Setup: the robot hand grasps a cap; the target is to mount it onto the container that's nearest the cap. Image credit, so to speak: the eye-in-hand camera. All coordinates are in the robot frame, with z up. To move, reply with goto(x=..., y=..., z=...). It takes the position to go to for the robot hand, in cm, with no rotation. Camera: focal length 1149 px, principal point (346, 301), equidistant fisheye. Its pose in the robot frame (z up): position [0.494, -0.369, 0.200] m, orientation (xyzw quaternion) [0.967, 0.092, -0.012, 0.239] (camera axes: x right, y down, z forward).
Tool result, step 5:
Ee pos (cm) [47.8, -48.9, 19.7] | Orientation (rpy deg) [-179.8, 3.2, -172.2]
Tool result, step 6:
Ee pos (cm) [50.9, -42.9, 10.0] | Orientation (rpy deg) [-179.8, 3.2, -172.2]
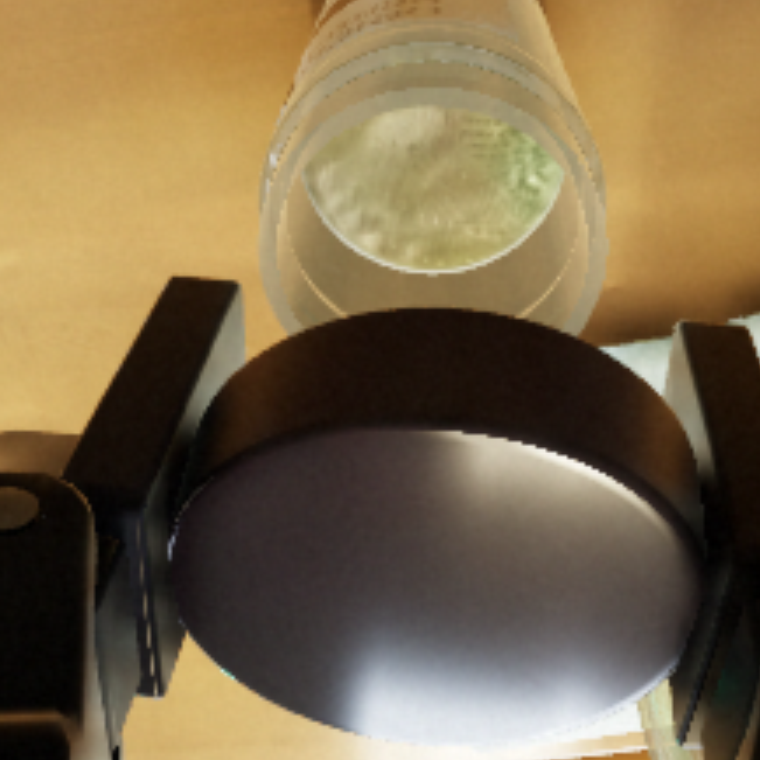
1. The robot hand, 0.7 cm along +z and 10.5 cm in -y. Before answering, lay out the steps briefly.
Now at [50.9, -42.9, 10.0]
Move by [0.0, -10.5, 0.7]
x: 50.9 + 0.0 = 50.9
y: -42.9 - 10.5 = -53.4
z: 10.0 + 0.7 = 10.7
=> goto(x=50.9, y=-53.4, z=10.7)
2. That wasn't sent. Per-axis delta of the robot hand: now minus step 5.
[3.1, 6.0, -9.7]
